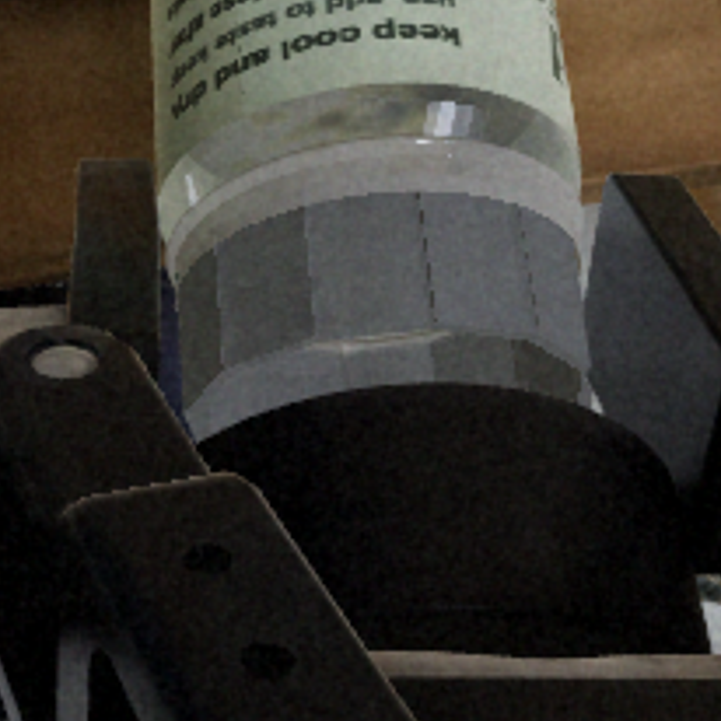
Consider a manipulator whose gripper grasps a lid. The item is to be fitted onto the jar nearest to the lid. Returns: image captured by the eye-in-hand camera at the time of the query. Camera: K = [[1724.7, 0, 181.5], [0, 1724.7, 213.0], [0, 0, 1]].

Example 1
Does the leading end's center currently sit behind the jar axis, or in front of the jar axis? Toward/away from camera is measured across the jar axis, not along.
in front

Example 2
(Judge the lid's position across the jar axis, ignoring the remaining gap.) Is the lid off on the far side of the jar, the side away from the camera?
No

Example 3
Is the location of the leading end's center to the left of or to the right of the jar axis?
left

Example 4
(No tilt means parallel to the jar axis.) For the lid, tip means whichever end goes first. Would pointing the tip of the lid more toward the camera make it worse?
No

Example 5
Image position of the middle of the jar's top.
(391, 411)

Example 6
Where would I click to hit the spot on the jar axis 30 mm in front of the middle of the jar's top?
(424, 702)

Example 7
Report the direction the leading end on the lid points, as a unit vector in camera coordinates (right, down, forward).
[-0.02, -0.76, 0.65]

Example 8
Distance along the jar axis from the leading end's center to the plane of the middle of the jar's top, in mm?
20 mm

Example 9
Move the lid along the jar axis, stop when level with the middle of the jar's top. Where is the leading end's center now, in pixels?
(374, 331)

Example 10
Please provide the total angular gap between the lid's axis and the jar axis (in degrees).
12
